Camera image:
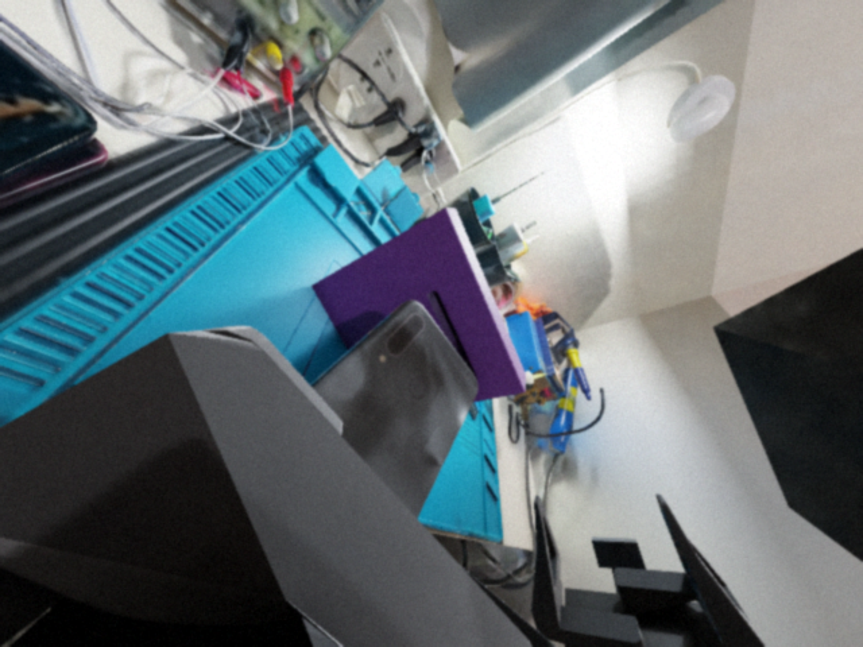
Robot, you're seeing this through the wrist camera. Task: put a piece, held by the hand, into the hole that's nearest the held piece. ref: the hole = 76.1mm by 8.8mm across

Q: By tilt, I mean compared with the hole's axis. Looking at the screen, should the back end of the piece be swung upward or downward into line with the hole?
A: upward
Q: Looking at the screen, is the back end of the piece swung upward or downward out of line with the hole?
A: downward
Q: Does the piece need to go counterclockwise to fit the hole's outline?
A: No
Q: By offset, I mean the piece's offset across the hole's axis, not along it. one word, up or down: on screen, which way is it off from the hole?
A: up
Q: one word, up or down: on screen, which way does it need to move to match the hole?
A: down
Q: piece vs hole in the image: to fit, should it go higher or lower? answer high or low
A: low
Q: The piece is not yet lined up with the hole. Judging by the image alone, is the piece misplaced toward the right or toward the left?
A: Toward the right
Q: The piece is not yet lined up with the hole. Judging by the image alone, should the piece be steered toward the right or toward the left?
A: Toward the left
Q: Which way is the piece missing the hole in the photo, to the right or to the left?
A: It's missing it to the right.
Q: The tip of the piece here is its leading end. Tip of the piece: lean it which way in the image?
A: Left
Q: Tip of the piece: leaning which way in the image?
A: Right
